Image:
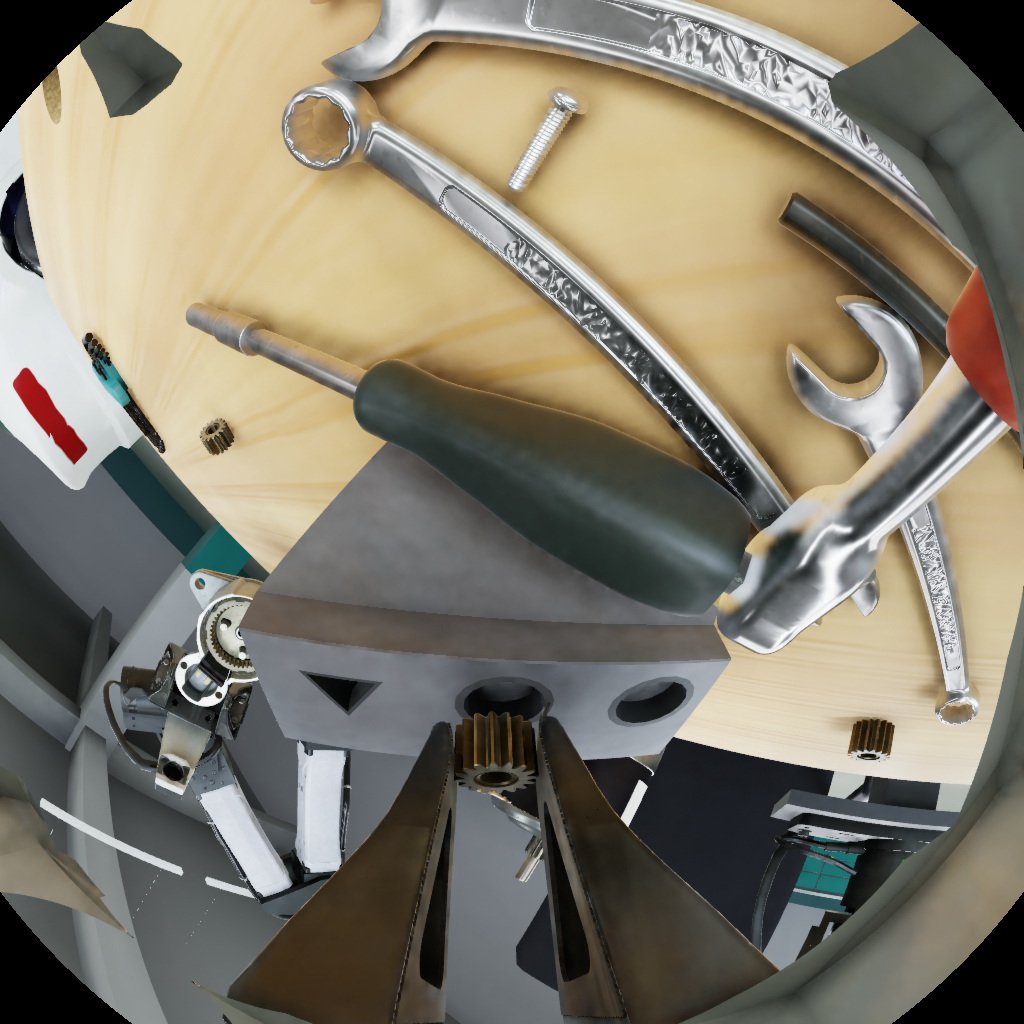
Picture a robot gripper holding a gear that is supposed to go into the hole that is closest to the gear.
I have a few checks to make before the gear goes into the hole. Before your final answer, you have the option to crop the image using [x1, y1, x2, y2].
[390, 640, 570, 820]
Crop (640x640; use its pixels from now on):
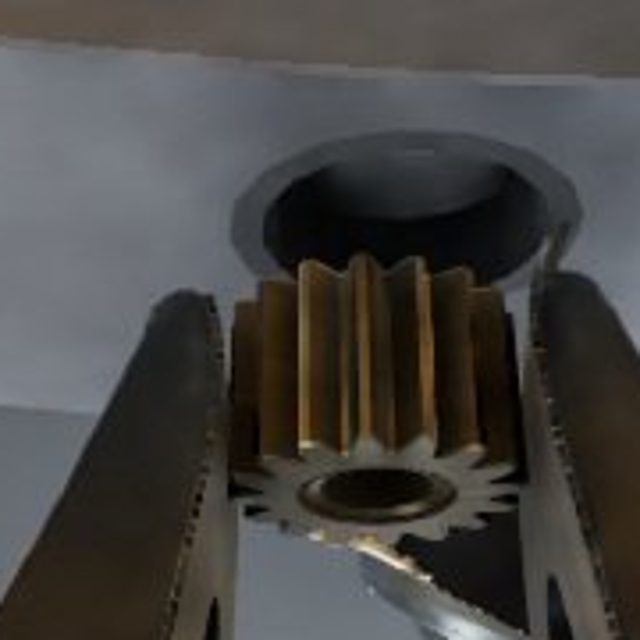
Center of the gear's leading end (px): x=371, y=321
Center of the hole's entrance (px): x=406, y=231
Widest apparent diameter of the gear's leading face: 279 px
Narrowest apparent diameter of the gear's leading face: 129 px
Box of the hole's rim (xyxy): [261, 149, 551, 302]
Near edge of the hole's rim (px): x=403, y=149
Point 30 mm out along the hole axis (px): x=432, y=629
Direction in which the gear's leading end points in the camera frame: [-0.05, -0.54, 0.84]
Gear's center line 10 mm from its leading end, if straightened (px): x=377, y=454
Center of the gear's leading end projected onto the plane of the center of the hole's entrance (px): x=367, y=218
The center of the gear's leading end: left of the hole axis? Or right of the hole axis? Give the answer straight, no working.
Left
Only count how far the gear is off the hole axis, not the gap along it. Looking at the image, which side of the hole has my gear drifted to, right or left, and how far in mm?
Left, 2.7 mm
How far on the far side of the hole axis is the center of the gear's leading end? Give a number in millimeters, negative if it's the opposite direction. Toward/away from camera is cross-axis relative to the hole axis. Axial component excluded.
-2.0
